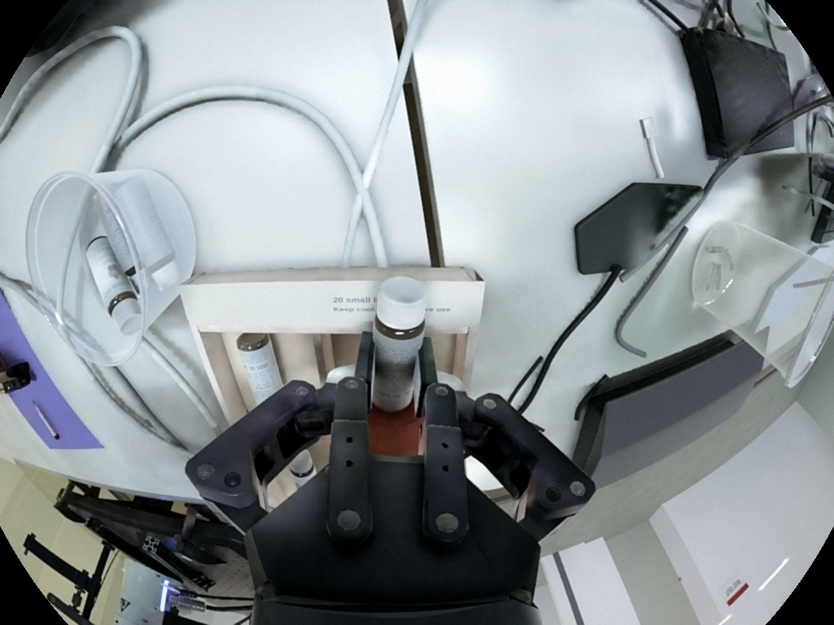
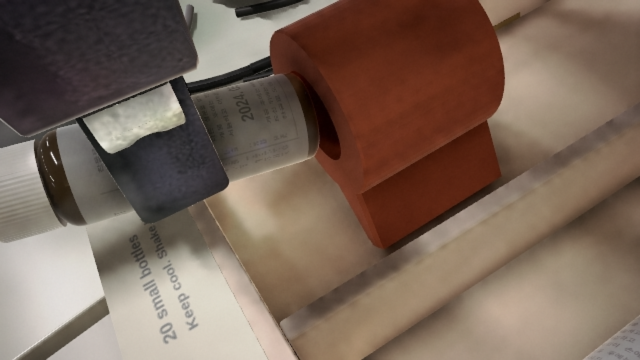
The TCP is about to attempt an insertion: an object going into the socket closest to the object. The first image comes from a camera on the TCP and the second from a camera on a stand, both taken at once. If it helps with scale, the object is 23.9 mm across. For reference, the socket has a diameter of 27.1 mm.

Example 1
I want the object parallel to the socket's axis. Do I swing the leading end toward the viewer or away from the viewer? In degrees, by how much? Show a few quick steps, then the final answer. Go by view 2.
If it were straight, the object would be seen about 75° from end-on
It's seen about 73° from end-on
Its tail end leans 75 - 73 = 2° toward the viewer, so its leading end points away from the viewer
Final answer: Toward, 2°
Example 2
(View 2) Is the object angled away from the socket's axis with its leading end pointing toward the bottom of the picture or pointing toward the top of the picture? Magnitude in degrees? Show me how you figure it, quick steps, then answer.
Leading end at [304, 114]
50 mm back along its center line: [113, 166]
If it were straight, that would be at [132, 205]
The difference has a component of 43.3 px toward the top of the picture
At about 4.13 px/mm, that's 43.3 / 4.13 = 10.5 mm
Its tail end leans asin(10.5 / 50) = 12° that way, so its leading end points toward the bottom of the picture
Final answer: Down, 12°
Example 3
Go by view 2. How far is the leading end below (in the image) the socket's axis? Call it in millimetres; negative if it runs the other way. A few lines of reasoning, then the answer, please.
Leading end at [304, 114], socket at [313, 116]
Gap along the axis ≈ 2.5 mm
Pushed straight in, it lands at [312, 110]
Its miss has a component of 6.4 px toward the top of the picture
Scale that way ≈ 3.7 px/mm
Offset = 6.4 / 3.7 = 1.7 mm
Final answer: -1.7
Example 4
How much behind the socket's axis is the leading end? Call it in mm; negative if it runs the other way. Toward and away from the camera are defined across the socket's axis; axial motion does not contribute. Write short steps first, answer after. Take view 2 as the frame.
View 2: leading end at [304, 114], socket at [313, 116]
View 1: leading end at [391, 397], socket at [391, 397]
Let g be the gap along the axis, d the offset away from view 2's camera, and s the offset downward in view 2
s ≈ -1.7 mm
In view 2 it looks 2.0 mm out along the axis: 0.96 g + 0.27 d = 2.0
In view 1 it looks -0.2 mm across the axis (right is positive): 0.82 d - 0.58 s = -0.2
Solving: g = 2.5 mm, d = -1.4 mm
Final answer: -1.4
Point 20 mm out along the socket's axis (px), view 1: [390, 371]
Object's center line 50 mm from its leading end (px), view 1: [398, 336]
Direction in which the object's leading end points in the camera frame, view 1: [-0.12, 0.77, 0.63]
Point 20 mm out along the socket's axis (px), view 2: [249, 150]
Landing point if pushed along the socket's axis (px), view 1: [391, 400]
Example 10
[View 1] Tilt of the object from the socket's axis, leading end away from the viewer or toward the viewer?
Away
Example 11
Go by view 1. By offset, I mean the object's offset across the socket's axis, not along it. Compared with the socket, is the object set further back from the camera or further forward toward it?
Further forward
